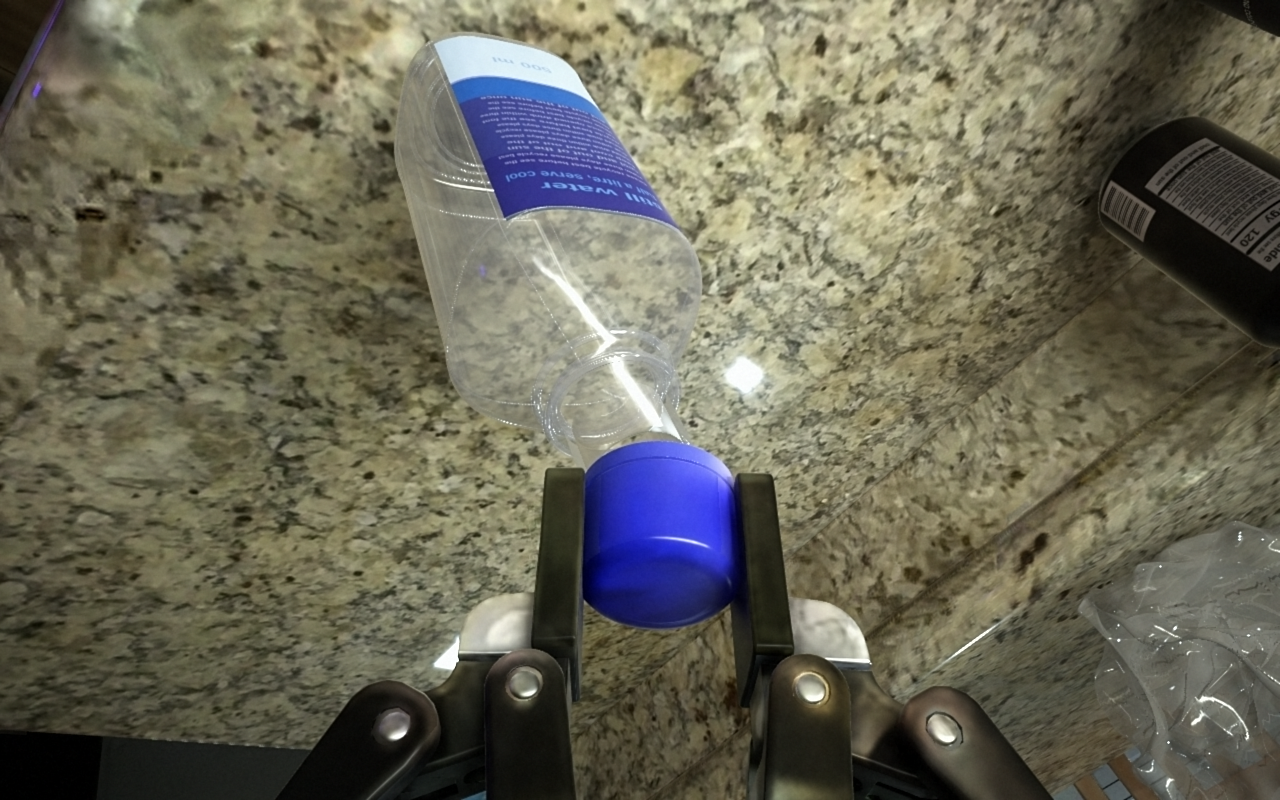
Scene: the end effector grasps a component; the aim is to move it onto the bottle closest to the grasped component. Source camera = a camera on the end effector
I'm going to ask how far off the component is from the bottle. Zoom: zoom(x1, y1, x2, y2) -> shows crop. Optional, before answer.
zoom(400, 270, 770, 640)
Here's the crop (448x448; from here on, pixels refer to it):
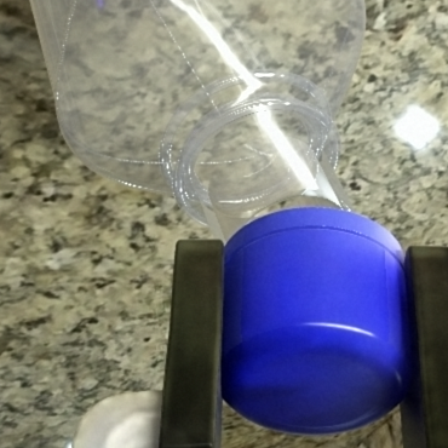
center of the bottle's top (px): (290, 240)
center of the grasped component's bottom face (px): (312, 268)
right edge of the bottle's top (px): (355, 211)
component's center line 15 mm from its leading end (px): (312, 345)
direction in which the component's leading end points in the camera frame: [0.01, -0.71, 0.71]
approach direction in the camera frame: [-0.32, -0.66, 0.68]
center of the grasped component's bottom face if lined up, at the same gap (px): (314, 294)
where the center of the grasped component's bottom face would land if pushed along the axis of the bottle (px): (287, 214)

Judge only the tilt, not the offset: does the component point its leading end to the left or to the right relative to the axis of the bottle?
right

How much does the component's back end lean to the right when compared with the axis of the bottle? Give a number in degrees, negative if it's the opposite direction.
-18

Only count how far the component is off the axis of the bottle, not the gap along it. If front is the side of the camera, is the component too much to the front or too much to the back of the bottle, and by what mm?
Too much to the front, 6.9 mm.

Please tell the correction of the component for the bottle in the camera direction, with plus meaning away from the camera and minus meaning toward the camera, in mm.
+6.9 mm
